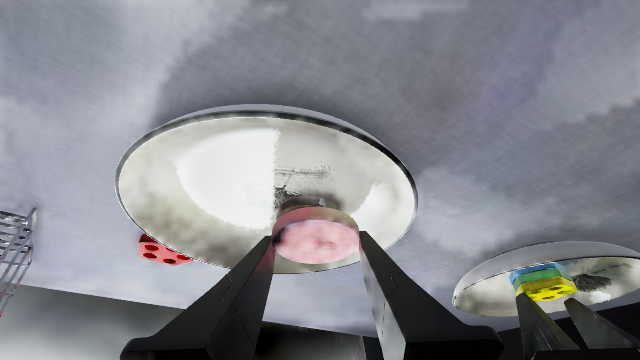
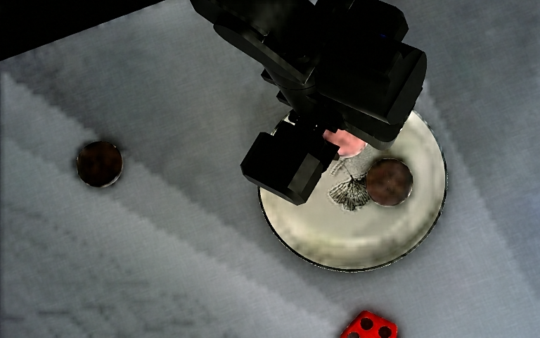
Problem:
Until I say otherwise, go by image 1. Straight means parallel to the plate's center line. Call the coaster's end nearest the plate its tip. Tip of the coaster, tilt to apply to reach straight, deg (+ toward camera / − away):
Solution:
4°
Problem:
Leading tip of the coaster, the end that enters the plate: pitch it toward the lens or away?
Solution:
Toward the lens
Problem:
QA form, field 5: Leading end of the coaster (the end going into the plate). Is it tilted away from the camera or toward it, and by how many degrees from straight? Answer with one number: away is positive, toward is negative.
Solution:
4°
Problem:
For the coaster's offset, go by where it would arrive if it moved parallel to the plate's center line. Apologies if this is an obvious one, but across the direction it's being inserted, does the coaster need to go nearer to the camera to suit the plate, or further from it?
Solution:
further
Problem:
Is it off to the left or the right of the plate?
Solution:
right
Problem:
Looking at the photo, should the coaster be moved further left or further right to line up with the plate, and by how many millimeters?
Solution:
Further left, 24.4 mm
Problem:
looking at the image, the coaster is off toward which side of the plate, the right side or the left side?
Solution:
the right side
